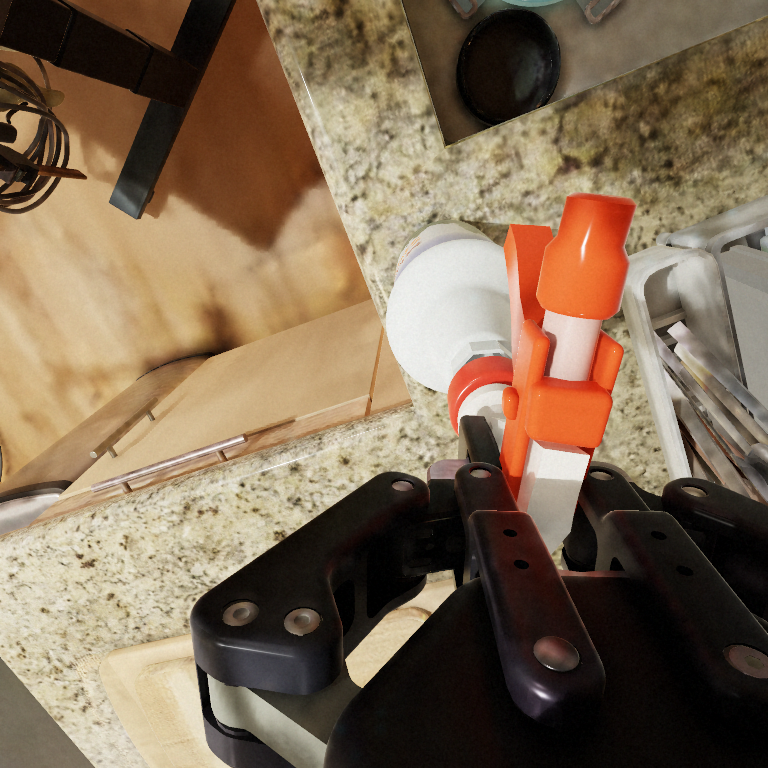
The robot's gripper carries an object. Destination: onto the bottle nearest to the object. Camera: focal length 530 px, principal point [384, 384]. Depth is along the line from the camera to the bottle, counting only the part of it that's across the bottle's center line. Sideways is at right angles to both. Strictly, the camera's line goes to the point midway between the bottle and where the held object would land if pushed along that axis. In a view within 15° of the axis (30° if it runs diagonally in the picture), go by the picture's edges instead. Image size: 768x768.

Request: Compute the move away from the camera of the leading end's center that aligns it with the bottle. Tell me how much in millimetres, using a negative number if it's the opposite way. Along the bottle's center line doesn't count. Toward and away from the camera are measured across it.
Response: -4.6

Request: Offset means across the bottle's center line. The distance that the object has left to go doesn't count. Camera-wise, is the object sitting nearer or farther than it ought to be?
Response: farther

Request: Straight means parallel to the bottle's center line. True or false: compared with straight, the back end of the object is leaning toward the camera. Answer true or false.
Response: false

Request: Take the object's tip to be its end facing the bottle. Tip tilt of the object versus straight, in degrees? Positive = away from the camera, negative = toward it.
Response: -2°

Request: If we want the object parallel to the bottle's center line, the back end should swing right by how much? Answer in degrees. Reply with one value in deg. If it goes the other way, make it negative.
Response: 1

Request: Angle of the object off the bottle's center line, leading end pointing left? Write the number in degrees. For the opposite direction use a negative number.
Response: -1
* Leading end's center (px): [490, 396]
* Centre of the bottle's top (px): [487, 381]
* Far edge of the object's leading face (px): [503, 431]
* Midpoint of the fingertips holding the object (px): [503, 444]
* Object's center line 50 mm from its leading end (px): [513, 470]
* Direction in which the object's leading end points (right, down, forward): [0.05, -0.41, 0.91]
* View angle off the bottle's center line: 23°
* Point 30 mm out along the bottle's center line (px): [499, 415]
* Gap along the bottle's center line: 3.8 mm
